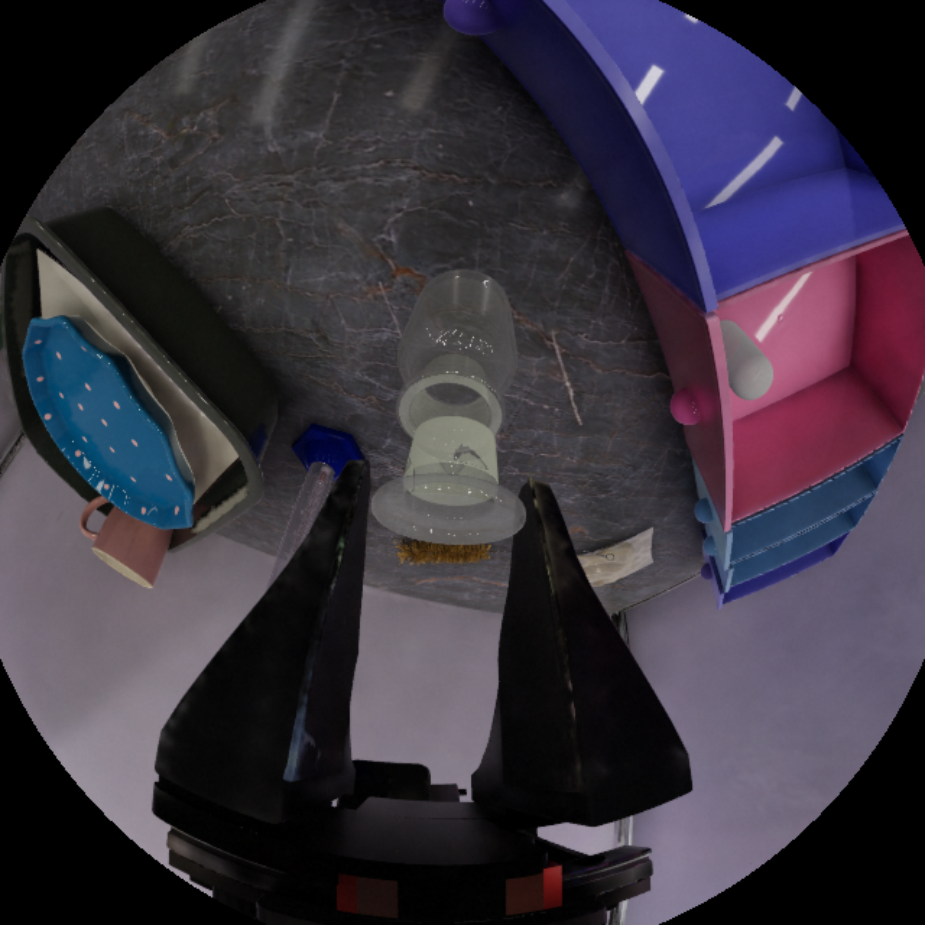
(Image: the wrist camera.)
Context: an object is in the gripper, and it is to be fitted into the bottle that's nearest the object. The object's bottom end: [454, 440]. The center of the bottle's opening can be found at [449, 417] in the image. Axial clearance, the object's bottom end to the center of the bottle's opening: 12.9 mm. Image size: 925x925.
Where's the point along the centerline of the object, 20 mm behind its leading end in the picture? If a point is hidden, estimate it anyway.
[448, 508]
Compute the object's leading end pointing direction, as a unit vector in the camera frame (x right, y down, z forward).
[0.06, -0.86, 0.50]
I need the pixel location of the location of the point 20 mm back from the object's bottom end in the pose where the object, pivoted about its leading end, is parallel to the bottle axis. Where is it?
[448, 500]
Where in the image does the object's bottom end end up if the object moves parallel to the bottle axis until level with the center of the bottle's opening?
[457, 410]
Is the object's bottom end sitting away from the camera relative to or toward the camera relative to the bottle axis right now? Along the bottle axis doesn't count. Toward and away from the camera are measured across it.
Toward
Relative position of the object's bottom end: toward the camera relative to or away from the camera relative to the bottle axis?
Toward
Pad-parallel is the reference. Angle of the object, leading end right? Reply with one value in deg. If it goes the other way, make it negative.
0
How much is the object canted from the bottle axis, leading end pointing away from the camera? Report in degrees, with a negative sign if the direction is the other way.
-11
